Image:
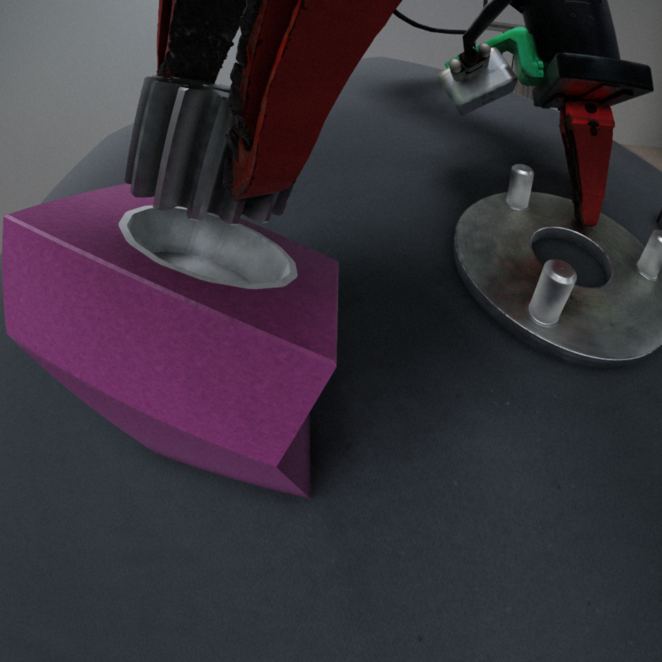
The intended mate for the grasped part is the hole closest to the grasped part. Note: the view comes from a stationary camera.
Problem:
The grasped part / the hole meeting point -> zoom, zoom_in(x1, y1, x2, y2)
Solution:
zoom_in(0, 0, 400, 400)
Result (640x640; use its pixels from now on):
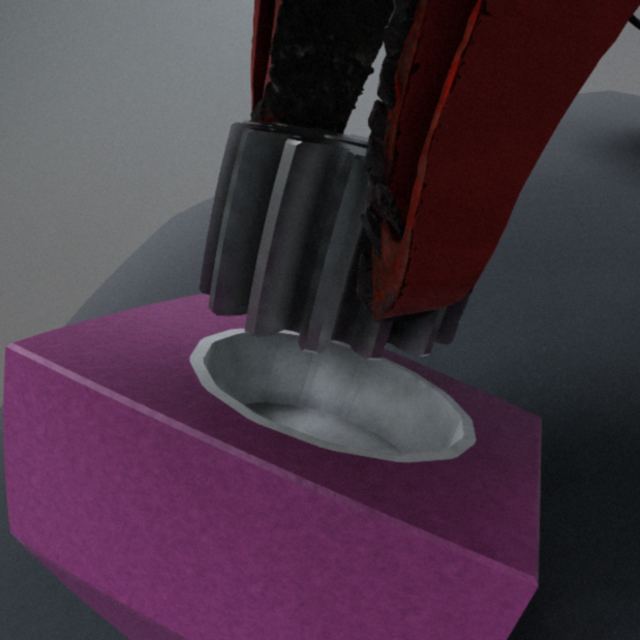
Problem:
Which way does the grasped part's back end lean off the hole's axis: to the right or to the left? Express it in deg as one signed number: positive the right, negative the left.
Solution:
-5
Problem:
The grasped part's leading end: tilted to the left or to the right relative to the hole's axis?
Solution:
Right
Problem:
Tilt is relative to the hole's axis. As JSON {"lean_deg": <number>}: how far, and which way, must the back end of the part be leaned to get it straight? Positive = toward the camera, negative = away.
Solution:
{"lean_deg": -9}
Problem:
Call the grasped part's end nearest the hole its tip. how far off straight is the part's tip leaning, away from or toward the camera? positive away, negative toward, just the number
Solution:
+9°
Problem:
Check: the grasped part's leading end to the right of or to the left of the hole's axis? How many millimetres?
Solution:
Left, 6 mm
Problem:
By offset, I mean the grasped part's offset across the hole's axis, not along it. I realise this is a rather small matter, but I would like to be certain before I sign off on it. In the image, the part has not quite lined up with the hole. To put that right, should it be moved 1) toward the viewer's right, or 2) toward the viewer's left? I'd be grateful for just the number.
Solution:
1
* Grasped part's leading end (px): (330, 299)
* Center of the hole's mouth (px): (338, 382)
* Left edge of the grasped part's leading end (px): (207, 275)
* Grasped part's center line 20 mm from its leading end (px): (364, 180)
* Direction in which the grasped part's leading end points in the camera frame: [-0.38, 0.72, 0.58]
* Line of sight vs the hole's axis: 71°
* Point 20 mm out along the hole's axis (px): (380, 269)
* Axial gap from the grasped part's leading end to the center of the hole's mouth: 13 mm
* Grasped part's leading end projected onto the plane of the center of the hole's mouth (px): (306, 369)
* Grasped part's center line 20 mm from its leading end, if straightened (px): (377, 183)
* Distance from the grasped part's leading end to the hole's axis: 6 mm
